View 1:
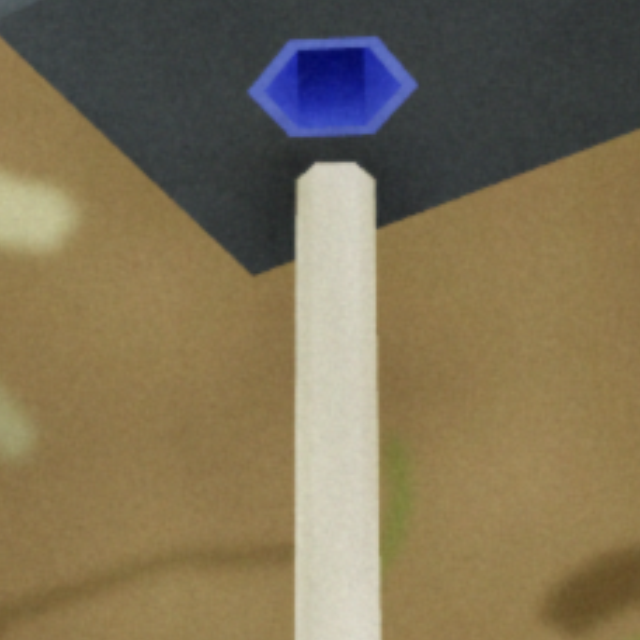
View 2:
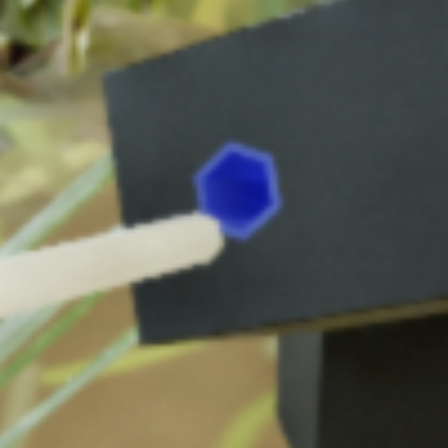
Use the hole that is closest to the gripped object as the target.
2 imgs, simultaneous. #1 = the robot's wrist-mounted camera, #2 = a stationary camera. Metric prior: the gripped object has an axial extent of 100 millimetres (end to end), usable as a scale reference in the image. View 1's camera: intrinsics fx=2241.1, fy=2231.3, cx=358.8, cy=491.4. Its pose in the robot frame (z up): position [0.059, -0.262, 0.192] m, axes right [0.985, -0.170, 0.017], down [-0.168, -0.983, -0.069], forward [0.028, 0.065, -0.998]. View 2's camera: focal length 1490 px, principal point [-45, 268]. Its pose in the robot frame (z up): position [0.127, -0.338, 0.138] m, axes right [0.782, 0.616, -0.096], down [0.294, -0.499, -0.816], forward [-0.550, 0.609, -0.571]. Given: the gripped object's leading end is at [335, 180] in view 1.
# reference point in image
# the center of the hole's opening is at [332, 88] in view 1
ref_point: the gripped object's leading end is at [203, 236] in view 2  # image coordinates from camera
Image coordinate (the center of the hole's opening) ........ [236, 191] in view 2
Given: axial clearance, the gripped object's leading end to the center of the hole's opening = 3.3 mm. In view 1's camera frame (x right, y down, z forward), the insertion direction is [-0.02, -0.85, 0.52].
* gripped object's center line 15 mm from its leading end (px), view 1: [336, 401]
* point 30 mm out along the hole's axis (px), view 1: [341, 510]
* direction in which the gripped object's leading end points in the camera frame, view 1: [-0.01, -0.93, 0.37]
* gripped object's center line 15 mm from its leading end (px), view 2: [100, 262]
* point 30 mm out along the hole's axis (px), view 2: [36, 183]
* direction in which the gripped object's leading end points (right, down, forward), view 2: [0.73, -0.17, 0.66]
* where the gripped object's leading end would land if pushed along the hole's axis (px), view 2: [222, 236]
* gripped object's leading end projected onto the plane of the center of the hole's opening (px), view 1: [334, 139]

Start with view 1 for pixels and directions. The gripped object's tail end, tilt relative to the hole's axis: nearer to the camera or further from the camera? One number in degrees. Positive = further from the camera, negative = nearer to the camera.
10

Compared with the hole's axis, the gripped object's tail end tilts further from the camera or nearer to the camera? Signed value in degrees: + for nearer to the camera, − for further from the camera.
-10

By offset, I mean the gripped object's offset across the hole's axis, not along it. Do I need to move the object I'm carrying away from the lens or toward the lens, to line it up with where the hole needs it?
I need to move it toward the lens.

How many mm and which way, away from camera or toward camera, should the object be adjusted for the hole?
5 mm toward the camera.

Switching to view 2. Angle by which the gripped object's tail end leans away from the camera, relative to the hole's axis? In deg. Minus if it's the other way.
4

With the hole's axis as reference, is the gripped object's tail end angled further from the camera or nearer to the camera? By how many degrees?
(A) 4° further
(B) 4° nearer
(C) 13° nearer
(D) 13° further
A
